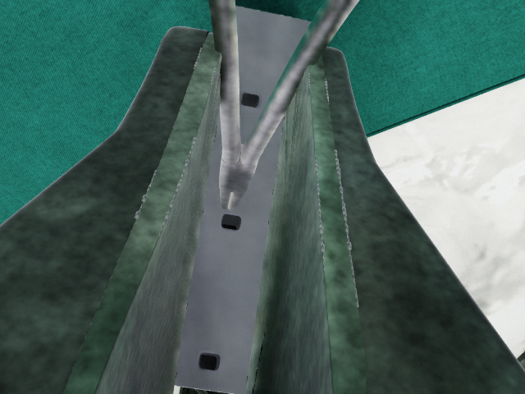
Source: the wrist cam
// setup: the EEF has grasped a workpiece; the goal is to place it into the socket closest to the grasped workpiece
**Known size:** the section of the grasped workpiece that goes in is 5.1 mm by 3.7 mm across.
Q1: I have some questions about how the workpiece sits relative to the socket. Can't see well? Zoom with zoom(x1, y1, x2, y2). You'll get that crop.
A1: zoom(160, 150, 270, 260)
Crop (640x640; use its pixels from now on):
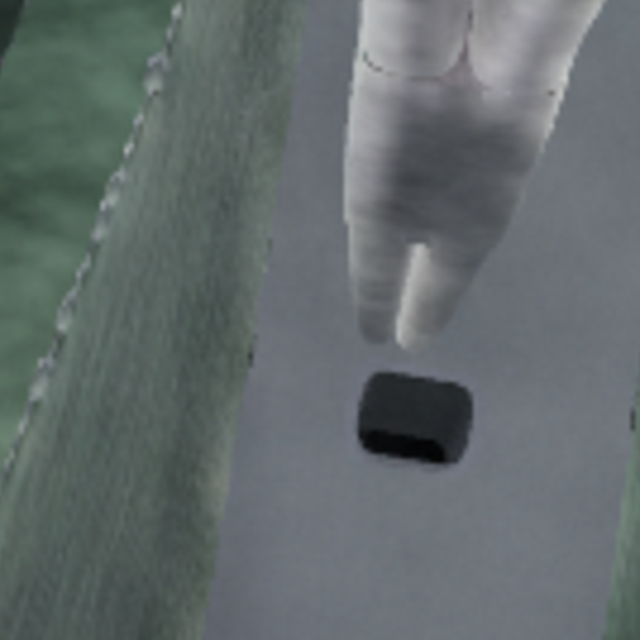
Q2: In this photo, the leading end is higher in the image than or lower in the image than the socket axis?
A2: Lower
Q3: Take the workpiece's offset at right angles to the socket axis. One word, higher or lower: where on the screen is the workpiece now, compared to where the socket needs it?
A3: lower
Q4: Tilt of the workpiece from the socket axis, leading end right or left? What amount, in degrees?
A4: 1.6° right
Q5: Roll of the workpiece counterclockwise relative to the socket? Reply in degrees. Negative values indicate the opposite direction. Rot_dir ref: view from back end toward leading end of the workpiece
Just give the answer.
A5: 0.3
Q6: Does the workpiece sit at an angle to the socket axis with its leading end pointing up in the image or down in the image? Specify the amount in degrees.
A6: 0.3° up
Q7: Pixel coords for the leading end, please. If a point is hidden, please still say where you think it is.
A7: [395, 328]
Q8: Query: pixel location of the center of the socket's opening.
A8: [415, 418]
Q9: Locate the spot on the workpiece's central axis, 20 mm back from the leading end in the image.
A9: [431, 188]
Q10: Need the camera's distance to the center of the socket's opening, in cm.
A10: 18.3 cm
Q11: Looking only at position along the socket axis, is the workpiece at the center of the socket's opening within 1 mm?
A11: No
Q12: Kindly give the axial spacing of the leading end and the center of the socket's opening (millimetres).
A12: 27
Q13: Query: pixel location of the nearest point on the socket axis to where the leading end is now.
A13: [478, 265]
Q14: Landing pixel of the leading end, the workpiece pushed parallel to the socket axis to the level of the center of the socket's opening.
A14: [343, 472]
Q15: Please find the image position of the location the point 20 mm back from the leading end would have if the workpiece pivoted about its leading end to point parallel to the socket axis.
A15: [446, 186]
